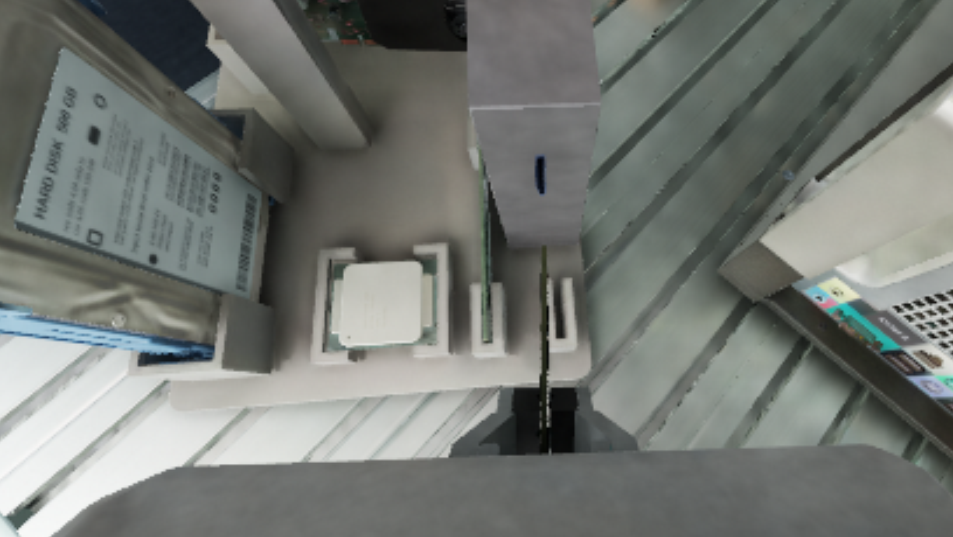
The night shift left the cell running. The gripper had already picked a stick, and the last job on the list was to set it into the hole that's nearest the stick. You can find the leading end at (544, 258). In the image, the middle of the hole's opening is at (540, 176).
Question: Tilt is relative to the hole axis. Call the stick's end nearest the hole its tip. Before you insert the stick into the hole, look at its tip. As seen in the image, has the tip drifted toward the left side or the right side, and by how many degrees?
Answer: The right side, 4 degrees
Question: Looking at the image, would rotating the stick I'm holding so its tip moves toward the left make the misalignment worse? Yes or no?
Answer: No
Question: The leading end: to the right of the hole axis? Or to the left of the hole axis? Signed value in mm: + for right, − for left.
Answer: -1
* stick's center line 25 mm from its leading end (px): (544, 324)
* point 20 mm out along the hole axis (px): (544, 224)
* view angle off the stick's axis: 74 deg
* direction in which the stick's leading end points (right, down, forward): [-0.02, -0.96, 0.28]
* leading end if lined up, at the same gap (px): (546, 256)
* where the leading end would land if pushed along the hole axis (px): (539, 178)
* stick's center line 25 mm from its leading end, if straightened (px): (549, 323)
